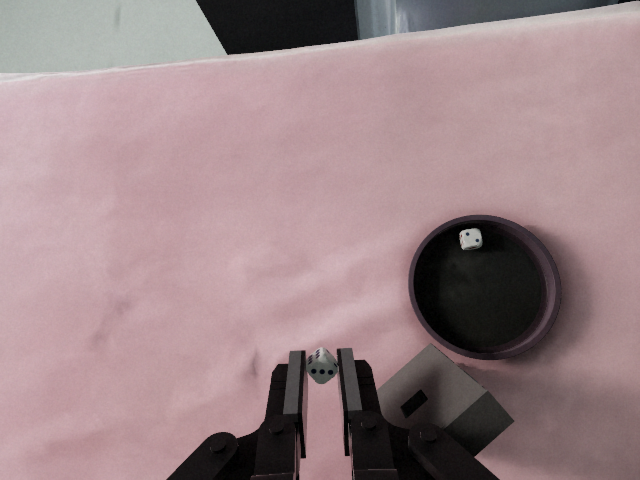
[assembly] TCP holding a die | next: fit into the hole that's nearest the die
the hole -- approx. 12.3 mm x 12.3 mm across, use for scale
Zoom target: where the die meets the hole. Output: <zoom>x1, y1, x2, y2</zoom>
<zoom>290, 310, 460, 480</zoom>
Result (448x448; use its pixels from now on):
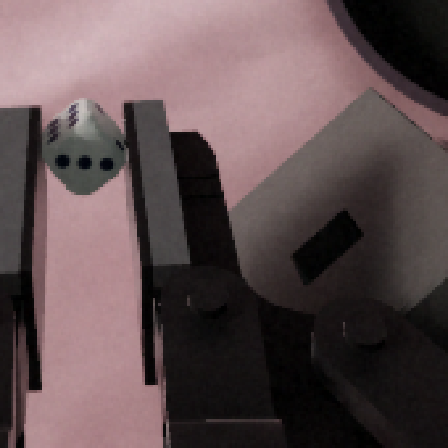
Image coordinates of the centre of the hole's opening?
(325, 246)
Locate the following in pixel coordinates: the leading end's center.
(104, 169)
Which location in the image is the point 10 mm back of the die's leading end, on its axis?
(66, 126)
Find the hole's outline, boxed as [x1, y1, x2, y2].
[289, 207, 364, 287]
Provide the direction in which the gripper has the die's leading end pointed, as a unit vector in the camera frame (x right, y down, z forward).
[0.63, 0.76, 0.15]
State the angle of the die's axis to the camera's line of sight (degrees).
67 deg
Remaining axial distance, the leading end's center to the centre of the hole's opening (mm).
32.1 mm
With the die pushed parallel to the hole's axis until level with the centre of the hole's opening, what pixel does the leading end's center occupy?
(232, 317)
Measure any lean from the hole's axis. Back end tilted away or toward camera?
toward
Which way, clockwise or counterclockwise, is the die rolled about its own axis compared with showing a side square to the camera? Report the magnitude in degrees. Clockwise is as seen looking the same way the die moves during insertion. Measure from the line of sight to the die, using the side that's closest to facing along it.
Clockwise, 18 deg
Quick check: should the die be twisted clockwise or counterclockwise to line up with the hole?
counterclockwise
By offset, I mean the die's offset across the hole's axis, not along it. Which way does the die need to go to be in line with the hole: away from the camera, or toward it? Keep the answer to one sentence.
It needs to go toward the camera.
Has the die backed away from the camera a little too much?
Yes
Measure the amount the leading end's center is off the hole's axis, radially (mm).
19.7 mm
